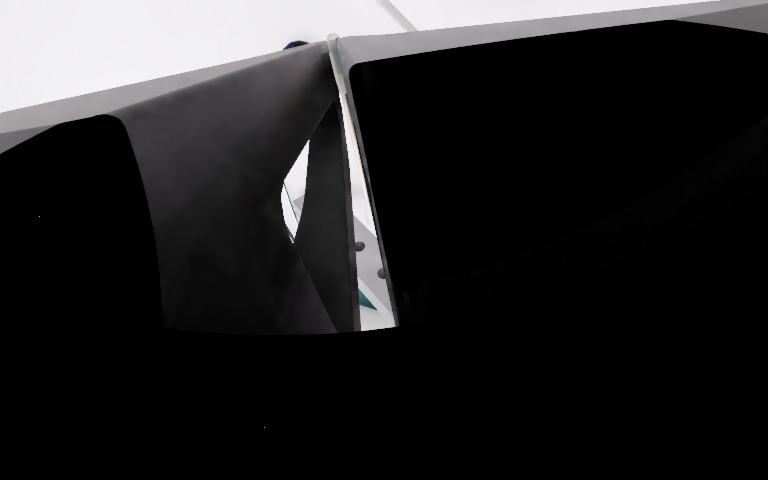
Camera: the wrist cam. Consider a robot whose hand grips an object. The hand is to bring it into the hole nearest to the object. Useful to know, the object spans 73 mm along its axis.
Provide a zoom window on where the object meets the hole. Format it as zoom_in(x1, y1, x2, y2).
zoom_in(310, 170, 470, 330)
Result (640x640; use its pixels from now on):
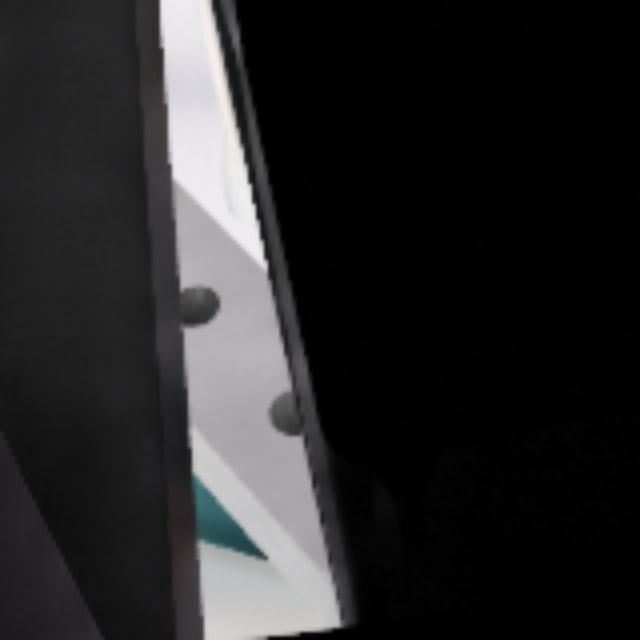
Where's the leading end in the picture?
[254, 216]
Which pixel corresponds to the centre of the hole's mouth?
[295, 412]
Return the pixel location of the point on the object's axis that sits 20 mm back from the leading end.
[226, 89]
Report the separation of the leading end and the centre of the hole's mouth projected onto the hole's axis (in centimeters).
4.02
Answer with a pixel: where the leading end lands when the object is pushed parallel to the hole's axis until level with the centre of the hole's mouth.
[299, 432]
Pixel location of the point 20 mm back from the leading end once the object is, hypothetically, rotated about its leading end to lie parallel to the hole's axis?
[224, 66]
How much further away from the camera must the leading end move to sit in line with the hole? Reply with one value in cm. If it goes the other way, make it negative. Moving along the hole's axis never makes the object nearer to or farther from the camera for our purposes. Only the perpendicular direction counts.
0.27
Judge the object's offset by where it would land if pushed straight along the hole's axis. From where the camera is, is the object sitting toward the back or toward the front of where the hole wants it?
front
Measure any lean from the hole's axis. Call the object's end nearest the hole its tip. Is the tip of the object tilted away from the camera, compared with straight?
Yes
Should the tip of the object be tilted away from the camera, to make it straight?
No
